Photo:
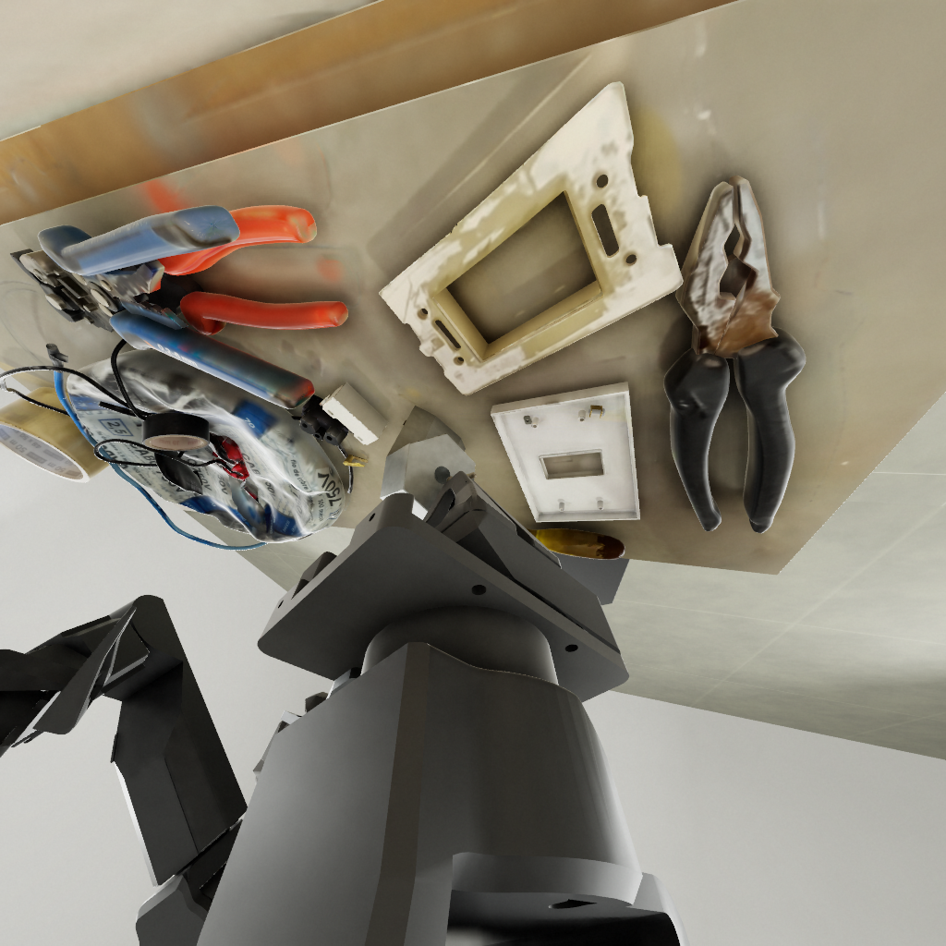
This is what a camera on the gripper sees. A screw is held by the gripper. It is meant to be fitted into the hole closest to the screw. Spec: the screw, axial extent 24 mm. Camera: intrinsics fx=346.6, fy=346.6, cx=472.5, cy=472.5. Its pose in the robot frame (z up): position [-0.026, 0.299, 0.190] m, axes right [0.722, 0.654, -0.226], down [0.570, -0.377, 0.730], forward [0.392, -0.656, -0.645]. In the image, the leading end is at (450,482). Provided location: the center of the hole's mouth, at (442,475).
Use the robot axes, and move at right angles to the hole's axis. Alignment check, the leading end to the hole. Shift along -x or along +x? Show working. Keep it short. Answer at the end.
Move toward the bottom of the picture ≈ -5.2 mm, along [0.78, -0.15, 0.61]
Move to the far side ≈ -2.3 mm, along [0.63, 0.19, -0.76]
x: -5.2 × 0.78 + -2.3 × 0.63 = -5.5 mm
So: -x
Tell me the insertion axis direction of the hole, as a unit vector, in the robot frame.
[0.00, -0.97, -0.24]
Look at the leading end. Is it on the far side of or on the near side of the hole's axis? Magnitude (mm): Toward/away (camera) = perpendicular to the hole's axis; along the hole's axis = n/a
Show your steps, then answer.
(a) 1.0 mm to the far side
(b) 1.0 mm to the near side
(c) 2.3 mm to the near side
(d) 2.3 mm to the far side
Leading end at (450,482), hole at (442,475)
Gap along the axis ≈ 1.6 mm
Pushed straight in, it lands at (448,482)
Its miss has a component of 3.3 px to the far side
Scale that way ≈ 1.45 px/mm
Offset = 3.3 / 1.45 = 2.3 mm
So: d
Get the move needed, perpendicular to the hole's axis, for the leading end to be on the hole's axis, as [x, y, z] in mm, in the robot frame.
[-5.5, 0.4, -1.5]
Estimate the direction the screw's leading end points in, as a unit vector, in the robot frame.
[-0.01, -0.97, -0.25]
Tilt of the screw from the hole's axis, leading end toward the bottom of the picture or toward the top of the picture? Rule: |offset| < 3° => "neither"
neither
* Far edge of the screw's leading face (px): (454,480)
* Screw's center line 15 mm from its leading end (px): (464,477)
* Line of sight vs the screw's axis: 34°
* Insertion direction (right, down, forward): [-0.58, 0.19, 0.79]
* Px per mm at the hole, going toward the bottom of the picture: 1.7
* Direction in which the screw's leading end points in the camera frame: [-0.59, 0.18, 0.79]
